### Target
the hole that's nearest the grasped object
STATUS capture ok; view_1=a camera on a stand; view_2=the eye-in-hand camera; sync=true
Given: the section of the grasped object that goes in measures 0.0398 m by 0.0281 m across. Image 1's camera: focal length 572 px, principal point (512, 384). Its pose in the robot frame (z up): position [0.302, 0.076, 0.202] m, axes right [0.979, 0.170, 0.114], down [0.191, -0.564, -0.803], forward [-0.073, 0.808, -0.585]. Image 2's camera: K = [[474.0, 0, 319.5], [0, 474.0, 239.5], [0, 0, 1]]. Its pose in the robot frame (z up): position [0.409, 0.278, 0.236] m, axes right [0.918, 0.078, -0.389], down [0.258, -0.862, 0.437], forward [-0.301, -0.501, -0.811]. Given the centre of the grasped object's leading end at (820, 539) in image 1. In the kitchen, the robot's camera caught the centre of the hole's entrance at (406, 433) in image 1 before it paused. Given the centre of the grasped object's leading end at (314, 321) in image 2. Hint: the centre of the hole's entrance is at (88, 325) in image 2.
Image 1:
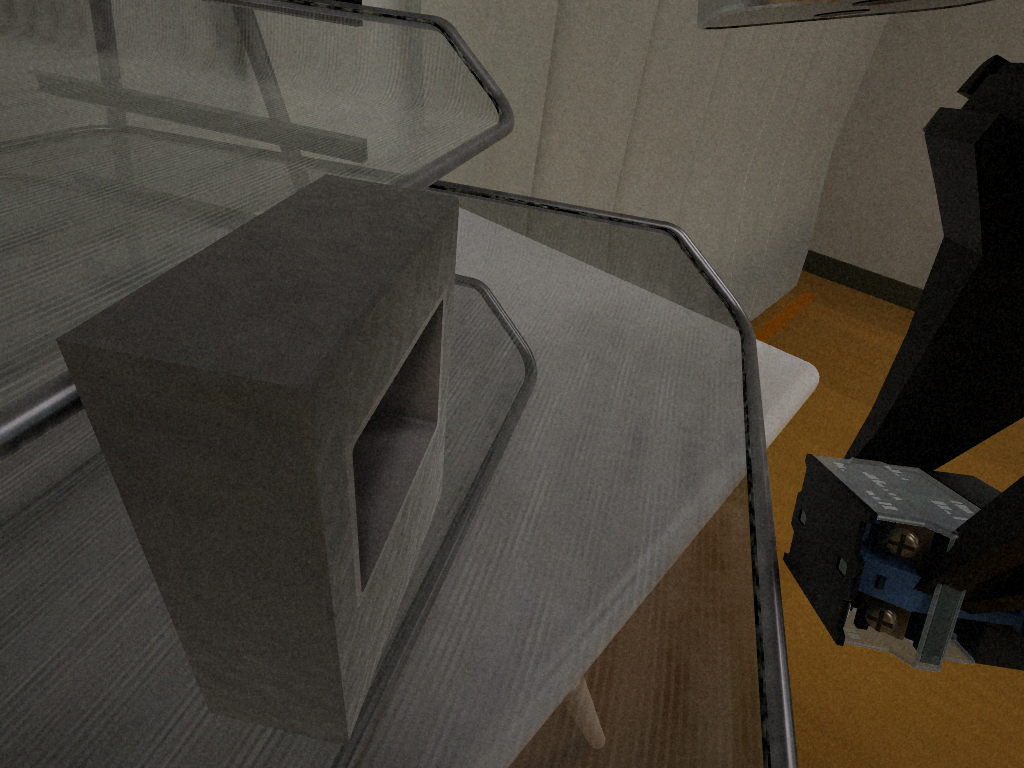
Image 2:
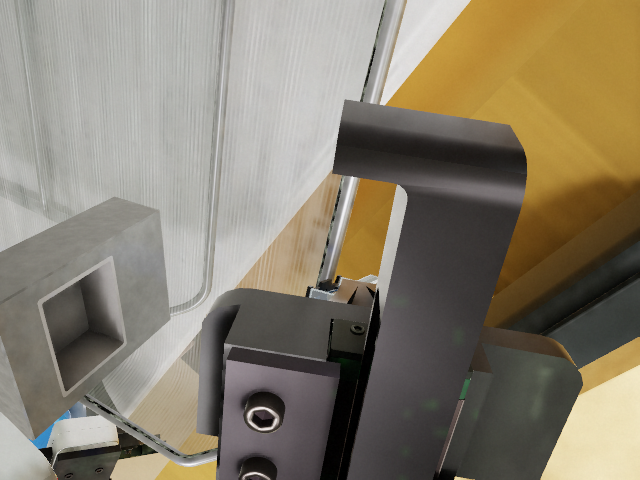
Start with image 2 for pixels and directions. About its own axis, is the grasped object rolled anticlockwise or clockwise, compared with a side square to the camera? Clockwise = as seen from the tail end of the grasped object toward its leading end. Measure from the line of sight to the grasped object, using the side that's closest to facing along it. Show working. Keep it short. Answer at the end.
Across its leading end, its midline runs from (304, 361) to (324, 280)
Square to the camera, that would run from (298, 363) to (330, 280)
So it's rolled about 21° anticlockwise
Answer: anticlockwise
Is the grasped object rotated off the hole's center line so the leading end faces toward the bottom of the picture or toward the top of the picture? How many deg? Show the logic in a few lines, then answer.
Leading end at (314, 321)
10 mm back along its center line: (339, 331)
If it were straight, that would be at (340, 330)
The difference has a component of 1.3 px toward the bottom of the picture
At about 2.87 px/mm, that's 1.3 / 2.87 = 0.5 mm
Its tail end leans asin(0.5 / 10) = 3° that way, so its leading end points toward the top of the picture
Answer: 3° up
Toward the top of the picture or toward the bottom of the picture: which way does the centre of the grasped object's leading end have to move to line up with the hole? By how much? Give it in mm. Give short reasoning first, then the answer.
Leading end at (314, 321), hole at (88, 325)
Gap along the axis ≈ 85.7 mm
Pushed straight in, it lands at (125, 257)
Its miss has a component of 77.5 px toward the top of the picture
Scale that way ≈ 2.57 px/mm
Offset = 77.5 / 2.57 = 30.2 mm
Answer: 30.2 mm down
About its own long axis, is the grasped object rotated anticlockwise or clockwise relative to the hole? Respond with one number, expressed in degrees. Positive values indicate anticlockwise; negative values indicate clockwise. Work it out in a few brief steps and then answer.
Across its leading end, its midline runs from (304, 361) to (324, 280)
Matched to the hole, that would run from (312, 354) to (317, 285)
So it's rolled about 21° clockwise
Answer: -21
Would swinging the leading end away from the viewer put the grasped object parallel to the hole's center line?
no
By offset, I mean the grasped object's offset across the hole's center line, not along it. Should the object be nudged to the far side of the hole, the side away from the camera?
No
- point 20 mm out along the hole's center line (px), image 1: (518, 456)
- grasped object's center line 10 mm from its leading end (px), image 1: (869, 546)
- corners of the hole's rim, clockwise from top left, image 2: (41, 303), (110, 260), (124, 342), (65, 392)
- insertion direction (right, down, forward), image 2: [-0.92, -0.26, 0.30]
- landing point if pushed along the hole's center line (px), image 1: (432, 459)
